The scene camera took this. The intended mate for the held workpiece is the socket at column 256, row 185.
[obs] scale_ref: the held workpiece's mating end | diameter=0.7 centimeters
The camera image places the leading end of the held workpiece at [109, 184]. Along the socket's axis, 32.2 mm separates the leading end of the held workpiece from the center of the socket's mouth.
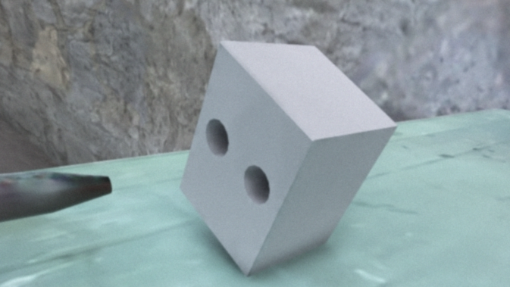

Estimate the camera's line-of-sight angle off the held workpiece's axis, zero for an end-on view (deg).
76°
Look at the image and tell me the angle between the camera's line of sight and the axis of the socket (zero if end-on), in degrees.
54°
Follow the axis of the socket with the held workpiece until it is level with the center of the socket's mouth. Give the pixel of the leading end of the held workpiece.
[266, 155]
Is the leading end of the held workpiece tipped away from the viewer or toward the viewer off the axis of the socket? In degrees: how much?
Toward, 5°
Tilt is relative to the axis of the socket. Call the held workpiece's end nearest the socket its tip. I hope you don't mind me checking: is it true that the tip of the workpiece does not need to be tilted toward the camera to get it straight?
Yes
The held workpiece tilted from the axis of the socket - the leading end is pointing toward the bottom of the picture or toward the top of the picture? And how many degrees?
Down, 5°
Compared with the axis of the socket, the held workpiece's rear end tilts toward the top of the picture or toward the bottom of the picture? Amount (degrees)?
Up, 5°
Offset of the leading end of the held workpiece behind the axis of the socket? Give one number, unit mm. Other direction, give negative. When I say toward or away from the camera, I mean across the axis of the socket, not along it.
-6.2
